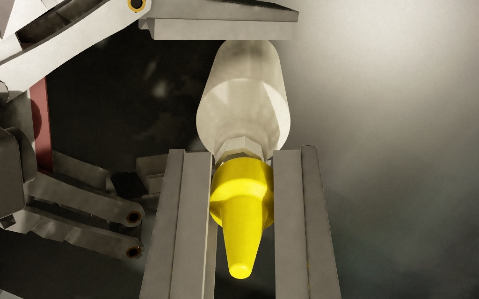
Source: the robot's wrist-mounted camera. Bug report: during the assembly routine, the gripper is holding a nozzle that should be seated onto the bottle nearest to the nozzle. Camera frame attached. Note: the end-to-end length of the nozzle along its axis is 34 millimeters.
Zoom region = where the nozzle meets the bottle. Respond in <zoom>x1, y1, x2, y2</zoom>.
<zoom>140, 79, 360, 299</zoom>
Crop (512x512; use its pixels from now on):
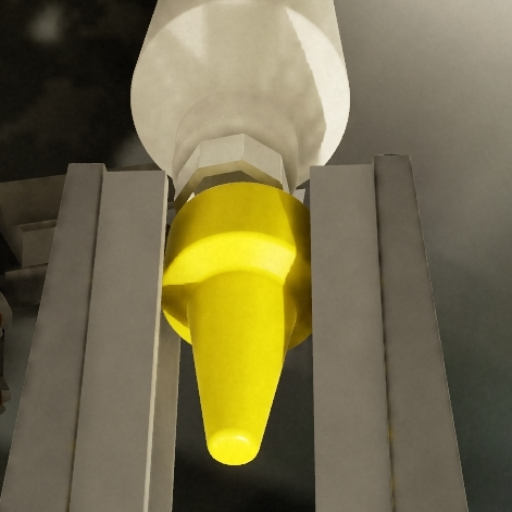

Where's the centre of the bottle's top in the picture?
(231, 212)

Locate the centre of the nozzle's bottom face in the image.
(245, 243)

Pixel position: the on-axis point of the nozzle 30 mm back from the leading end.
(234, 421)

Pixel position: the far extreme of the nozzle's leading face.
(242, 301)

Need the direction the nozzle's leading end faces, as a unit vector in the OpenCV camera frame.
[0.05, -0.55, 0.83]

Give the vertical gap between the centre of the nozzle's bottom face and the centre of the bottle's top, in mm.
3.7 mm

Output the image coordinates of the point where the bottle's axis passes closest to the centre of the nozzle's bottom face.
(230, 226)

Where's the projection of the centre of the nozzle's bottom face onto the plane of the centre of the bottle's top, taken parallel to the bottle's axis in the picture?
(246, 228)

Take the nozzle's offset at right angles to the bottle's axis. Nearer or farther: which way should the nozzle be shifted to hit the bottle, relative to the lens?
Nearer

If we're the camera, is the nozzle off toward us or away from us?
away from us

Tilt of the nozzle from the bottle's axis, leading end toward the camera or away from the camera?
toward

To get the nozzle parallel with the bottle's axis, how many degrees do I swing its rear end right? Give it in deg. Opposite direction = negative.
1
